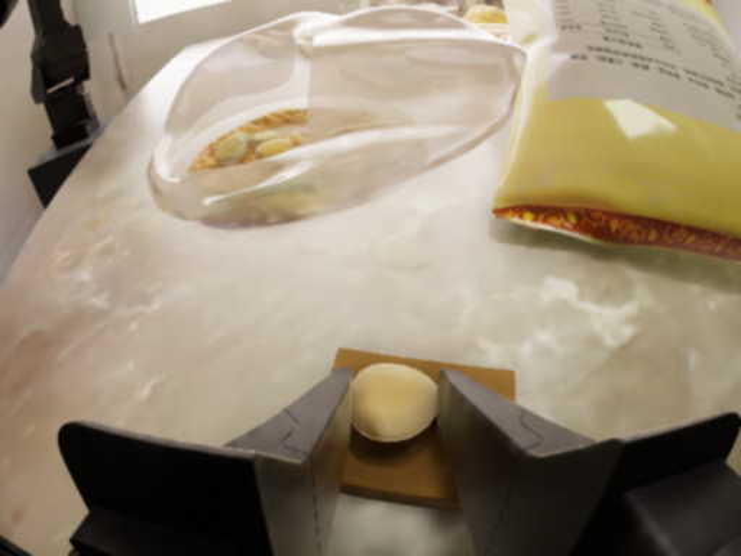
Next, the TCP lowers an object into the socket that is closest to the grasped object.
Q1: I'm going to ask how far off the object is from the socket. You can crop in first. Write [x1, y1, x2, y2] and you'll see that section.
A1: [290, 330, 470, 510]
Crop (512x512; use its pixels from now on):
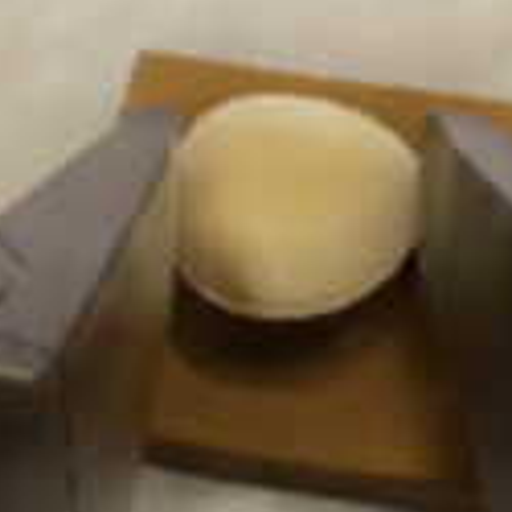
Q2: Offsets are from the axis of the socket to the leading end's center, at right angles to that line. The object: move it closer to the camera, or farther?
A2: Closer
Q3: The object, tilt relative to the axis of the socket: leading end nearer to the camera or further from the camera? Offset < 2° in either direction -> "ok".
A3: nearer
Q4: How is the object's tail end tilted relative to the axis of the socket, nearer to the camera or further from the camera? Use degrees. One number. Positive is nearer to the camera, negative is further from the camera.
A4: -10
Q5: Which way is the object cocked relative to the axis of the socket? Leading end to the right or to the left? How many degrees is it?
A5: left, 2°
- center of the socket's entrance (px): (283, 260)
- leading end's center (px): (290, 224)
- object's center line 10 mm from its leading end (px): (297, 166)
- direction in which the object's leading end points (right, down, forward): [-0.03, 0.83, 0.56]
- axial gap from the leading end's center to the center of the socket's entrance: 3.9 mm
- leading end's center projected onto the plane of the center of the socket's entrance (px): (289, 239)
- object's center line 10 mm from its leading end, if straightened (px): (292, 179)
